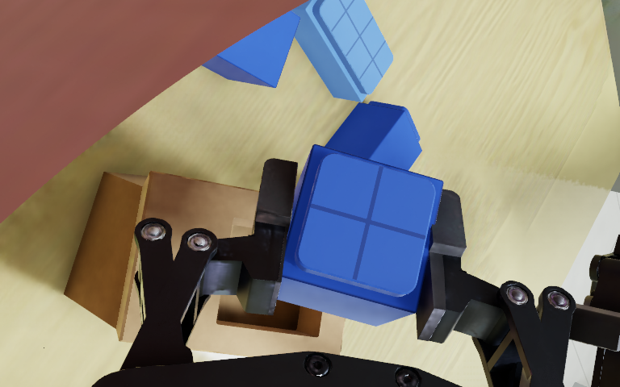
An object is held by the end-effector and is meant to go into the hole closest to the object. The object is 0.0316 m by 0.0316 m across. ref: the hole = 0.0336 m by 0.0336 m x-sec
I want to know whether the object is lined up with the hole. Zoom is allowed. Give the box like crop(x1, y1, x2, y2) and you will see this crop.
crop(140, 7, 520, 387)
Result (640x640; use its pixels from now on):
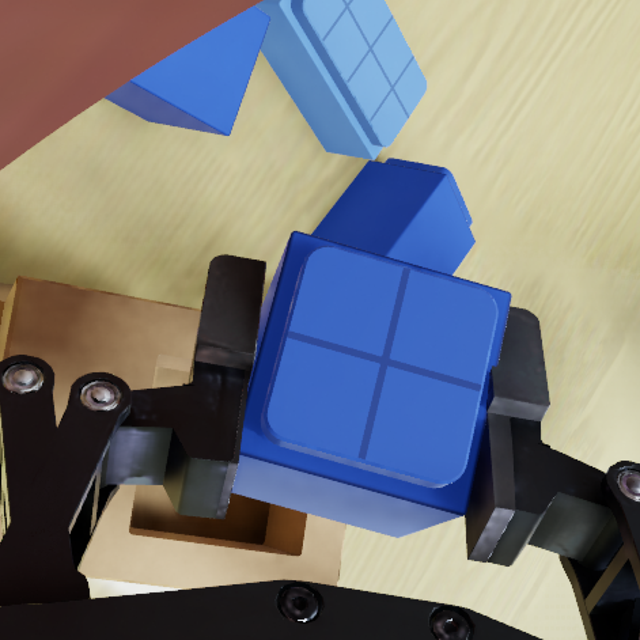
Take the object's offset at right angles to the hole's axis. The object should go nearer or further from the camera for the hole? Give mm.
Nearer, 8.4 mm.
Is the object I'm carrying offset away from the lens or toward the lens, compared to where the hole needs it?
It's offset away from the lens.
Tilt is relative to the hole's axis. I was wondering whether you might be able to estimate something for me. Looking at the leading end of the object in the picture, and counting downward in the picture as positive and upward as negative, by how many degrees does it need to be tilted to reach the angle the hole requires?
-9°
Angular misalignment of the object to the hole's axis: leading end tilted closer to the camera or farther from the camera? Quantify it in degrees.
Farther, 10 degrees
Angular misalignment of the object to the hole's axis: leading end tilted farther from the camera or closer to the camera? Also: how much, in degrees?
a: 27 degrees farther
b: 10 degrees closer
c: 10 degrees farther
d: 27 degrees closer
c
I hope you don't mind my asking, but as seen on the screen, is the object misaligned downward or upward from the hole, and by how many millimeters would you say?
Upward, 6.3 mm
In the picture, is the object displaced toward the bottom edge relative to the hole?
No
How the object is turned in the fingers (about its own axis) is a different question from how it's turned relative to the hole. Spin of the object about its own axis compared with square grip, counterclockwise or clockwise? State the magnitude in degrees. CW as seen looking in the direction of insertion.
Clockwise, 6 degrees
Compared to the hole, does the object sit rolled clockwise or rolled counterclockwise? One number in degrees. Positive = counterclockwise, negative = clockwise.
-8
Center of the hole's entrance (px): (230, 456)
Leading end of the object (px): (330, 419)
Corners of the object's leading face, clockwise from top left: (262, 303), (442, 354), (401, 539), (211, 487)
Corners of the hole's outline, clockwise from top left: (157, 353), (325, 383), (301, 557), (128, 534)
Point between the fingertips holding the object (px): (361, 339)
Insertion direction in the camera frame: [-0.29, 0.11, 0.95]
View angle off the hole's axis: 14 degrees
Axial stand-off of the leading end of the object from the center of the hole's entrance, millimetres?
Unclear when looking along the axis: about 26 to 49 mm. A look from the side would help.
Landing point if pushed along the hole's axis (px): (272, 422)
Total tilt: 13 degrees
